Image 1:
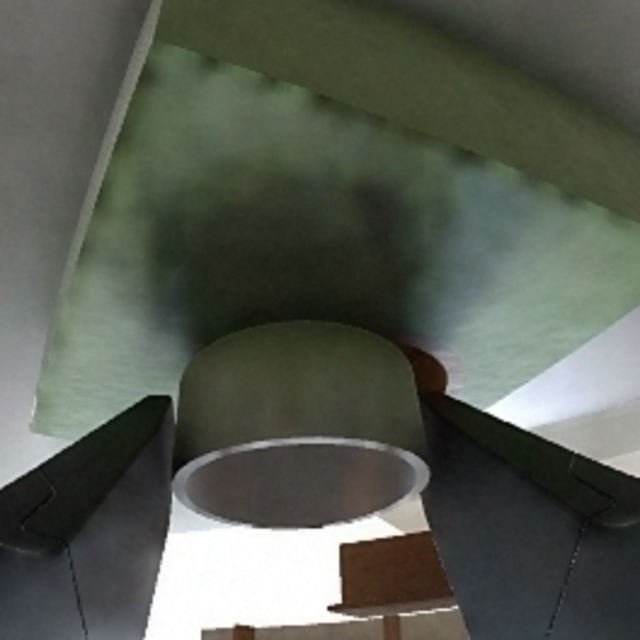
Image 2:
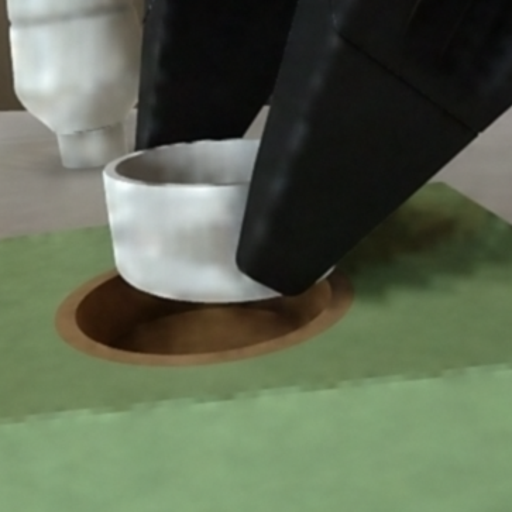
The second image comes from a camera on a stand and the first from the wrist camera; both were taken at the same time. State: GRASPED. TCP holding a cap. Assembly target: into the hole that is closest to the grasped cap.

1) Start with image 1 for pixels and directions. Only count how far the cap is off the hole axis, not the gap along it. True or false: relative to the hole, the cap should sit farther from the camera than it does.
True
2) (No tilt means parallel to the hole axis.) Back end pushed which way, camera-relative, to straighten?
Away from the camera.
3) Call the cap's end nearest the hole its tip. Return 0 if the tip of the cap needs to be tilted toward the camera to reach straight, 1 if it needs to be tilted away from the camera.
0
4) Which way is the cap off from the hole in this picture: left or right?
left
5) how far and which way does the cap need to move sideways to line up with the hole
5.9 mm right
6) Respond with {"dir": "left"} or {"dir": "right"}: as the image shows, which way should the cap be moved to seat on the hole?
{"dir": "right"}
